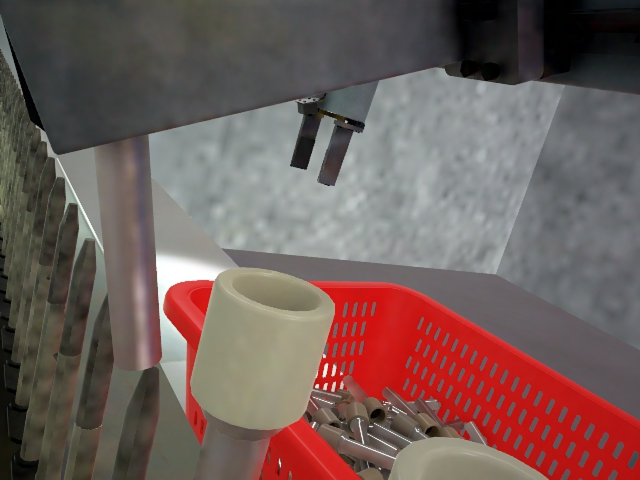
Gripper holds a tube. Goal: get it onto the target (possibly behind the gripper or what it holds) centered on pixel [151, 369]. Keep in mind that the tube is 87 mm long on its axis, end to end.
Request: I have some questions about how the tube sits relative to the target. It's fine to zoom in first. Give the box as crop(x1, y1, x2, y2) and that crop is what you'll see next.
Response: crop(70, 260, 230, 420)
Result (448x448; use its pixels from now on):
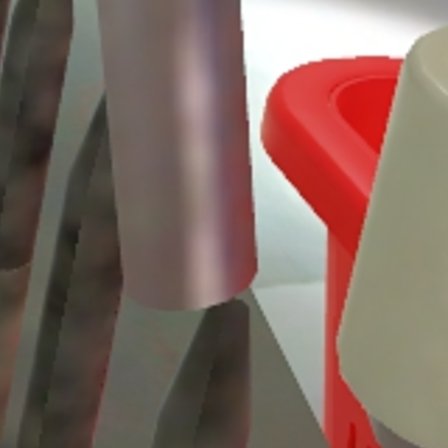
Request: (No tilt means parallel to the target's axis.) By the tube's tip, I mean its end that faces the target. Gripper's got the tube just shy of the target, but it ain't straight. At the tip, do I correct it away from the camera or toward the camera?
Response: Toward
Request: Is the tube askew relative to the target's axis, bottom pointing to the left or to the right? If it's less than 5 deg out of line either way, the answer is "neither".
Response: Right
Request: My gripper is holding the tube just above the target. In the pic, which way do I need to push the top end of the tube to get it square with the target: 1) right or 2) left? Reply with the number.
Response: 1
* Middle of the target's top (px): (229, 307)
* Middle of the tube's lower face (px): (191, 275)
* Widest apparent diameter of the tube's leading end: 134 px
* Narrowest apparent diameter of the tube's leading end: 67 px
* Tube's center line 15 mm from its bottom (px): (179, 132)
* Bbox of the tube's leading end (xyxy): [124, 242, 256, 311]
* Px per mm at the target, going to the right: 10.8
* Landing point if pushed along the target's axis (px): (185, 300)
